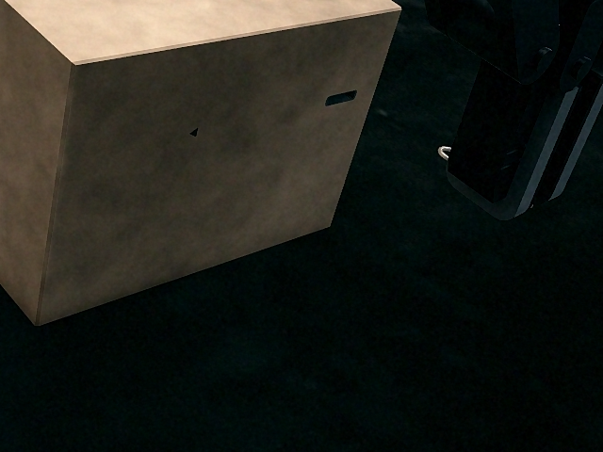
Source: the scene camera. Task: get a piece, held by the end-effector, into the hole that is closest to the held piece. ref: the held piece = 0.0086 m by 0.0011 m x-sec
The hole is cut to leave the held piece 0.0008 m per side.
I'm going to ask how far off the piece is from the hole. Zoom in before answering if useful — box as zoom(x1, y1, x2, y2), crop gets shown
zoom(320, 0, 510, 190)
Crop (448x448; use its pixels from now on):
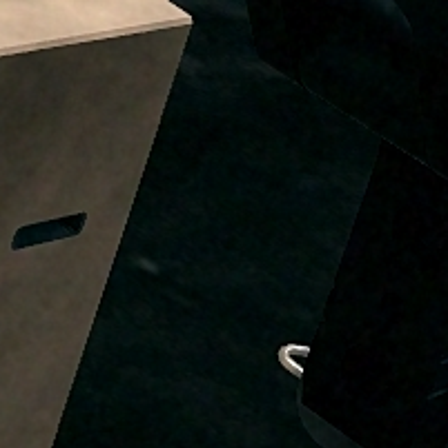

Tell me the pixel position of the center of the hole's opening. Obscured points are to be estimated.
[49, 230]

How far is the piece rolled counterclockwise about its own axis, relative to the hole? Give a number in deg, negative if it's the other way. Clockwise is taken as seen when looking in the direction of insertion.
-9

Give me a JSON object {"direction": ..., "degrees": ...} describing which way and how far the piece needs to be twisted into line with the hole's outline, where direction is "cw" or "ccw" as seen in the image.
{"direction": "ccw", "degrees": 9}

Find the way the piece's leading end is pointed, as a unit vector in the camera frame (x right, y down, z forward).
[-0.65, -0.54, 0.53]

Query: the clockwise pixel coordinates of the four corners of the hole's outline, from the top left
[20, 228], [83, 213], [77, 233], [14, 248]

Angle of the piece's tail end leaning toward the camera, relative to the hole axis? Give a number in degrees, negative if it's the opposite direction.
1

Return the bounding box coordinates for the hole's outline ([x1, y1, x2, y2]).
[14, 213, 83, 248]

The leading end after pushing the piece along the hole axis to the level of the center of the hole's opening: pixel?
[87, 197]

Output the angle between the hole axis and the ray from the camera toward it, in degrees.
57 degrees

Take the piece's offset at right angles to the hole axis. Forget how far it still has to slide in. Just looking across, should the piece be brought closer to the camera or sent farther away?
closer

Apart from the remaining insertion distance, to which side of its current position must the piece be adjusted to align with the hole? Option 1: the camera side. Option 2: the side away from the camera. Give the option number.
1

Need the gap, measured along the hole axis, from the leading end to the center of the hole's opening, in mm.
32 mm

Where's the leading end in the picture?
[287, 347]

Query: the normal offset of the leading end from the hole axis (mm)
6 mm
